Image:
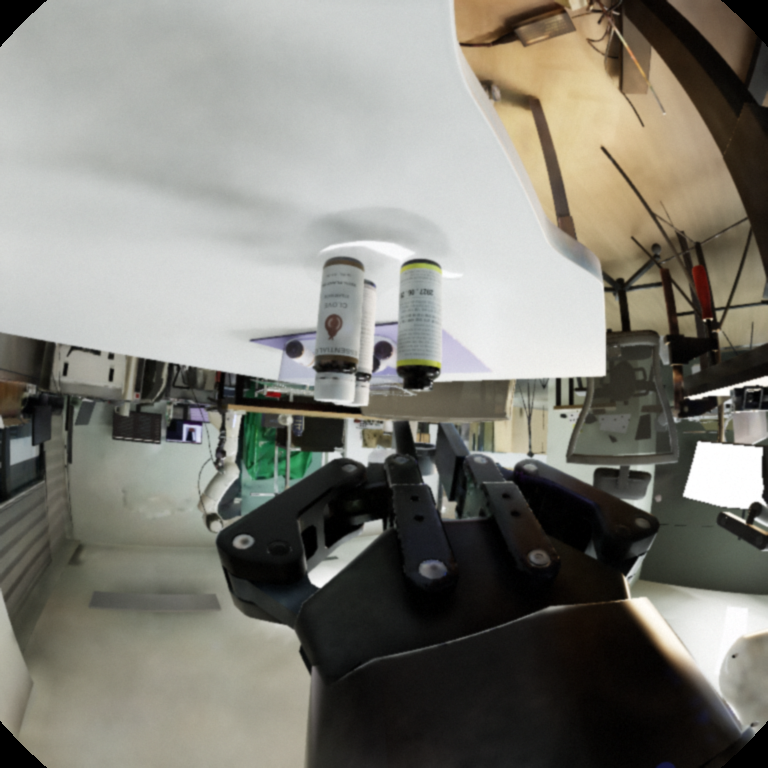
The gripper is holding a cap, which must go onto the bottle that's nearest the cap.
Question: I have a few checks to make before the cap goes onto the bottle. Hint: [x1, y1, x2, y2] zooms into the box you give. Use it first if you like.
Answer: [370, 370, 470, 470]
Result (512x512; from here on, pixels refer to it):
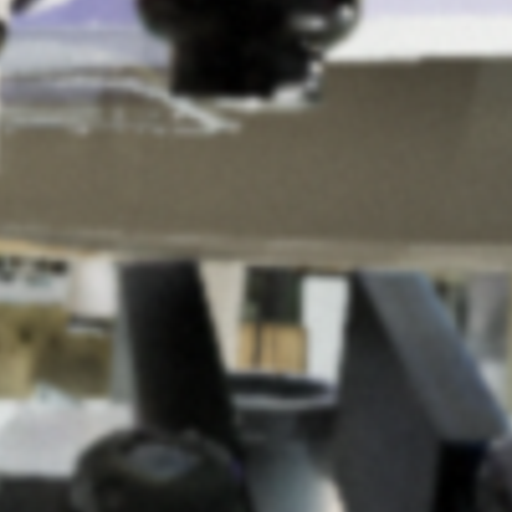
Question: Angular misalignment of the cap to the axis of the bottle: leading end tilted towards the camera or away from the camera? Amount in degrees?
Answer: towards, 6°
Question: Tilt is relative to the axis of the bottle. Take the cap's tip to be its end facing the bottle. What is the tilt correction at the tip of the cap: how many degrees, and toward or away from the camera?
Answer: 6° away from the camera
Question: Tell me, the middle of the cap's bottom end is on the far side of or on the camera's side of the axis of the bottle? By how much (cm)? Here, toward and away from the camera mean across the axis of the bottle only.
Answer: Hard to tell from this view: probably between 1.6 cm to the camera's side and 0.6 cm to the far side. I'd look again from closer, or from another side.
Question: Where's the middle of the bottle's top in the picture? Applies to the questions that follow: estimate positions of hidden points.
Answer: x=245, y=101
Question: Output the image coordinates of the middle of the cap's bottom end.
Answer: x=250, y=385
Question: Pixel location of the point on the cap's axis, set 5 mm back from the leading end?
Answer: x=247, y=434
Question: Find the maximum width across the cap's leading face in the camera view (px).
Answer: 214 px
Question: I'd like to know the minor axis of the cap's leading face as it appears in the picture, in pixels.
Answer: 36 px
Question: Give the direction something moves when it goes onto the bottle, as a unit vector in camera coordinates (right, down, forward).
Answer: [0.05, -0.99, 0.11]
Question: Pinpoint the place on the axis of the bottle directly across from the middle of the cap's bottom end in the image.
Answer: x=233, y=384
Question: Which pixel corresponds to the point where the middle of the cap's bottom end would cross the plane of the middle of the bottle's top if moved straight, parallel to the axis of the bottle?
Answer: x=262, y=100
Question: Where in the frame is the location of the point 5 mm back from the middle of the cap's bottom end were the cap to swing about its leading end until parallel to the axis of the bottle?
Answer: x=247, y=435
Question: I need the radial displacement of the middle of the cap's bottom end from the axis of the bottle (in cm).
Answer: 0.3 cm
